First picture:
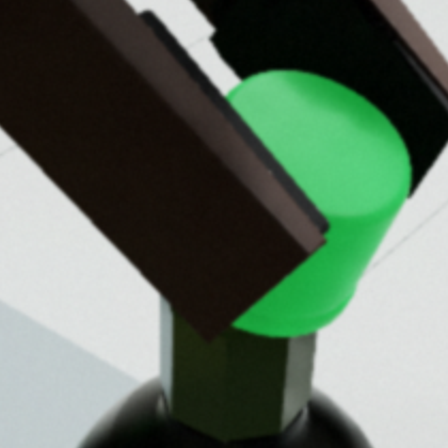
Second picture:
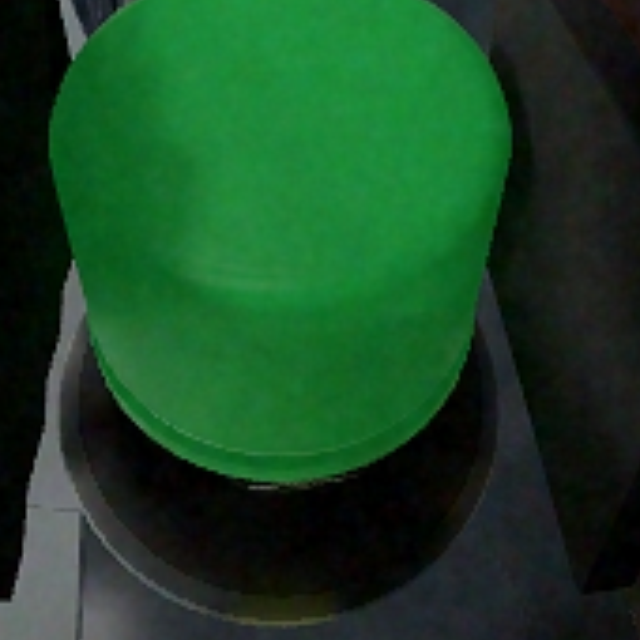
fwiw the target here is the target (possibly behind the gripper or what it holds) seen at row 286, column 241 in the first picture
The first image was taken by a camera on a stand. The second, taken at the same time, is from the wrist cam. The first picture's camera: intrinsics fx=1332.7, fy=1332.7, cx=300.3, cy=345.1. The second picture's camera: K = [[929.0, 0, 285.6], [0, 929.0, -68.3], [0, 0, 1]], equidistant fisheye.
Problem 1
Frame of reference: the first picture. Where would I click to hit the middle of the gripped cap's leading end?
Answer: (259, 255)
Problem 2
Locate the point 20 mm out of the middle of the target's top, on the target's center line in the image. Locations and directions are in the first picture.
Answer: (248, 179)
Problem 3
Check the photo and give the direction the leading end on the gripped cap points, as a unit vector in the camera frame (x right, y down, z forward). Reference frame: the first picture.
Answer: [-0.35, 0.57, 0.74]
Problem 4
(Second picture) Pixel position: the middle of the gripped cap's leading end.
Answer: (281, 309)
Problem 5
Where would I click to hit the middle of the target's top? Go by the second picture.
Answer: (289, 350)
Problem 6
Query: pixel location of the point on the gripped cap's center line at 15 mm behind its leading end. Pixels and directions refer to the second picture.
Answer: (280, 197)
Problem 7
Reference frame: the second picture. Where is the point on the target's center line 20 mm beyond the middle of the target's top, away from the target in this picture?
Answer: (297, 302)
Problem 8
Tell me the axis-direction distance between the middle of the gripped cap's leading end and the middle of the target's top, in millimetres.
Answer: 6.7
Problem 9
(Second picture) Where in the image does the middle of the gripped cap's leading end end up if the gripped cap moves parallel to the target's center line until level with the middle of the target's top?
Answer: (280, 324)
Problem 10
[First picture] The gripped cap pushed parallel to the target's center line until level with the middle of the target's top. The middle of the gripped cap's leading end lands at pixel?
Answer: (256, 290)
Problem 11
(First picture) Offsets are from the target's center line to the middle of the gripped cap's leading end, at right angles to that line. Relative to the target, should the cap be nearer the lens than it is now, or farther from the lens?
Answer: Farther
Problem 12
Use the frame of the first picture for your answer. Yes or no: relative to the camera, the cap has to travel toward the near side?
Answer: No
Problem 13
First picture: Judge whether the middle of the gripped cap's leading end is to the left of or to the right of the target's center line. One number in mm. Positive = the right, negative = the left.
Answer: 2.4
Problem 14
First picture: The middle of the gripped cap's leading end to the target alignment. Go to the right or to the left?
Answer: left
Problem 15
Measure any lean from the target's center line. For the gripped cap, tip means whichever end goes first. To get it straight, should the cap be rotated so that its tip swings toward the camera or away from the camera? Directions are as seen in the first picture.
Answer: Toward the camera
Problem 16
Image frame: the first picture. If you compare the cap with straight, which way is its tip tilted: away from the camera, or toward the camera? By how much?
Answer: Away from the camera, 10 degrees
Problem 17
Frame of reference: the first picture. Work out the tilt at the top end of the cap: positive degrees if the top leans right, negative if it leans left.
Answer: +16°
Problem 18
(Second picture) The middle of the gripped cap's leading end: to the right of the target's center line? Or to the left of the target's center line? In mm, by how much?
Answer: 0.8 mm left
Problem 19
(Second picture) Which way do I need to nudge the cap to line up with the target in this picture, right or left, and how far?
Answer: Right, 0.8 mm
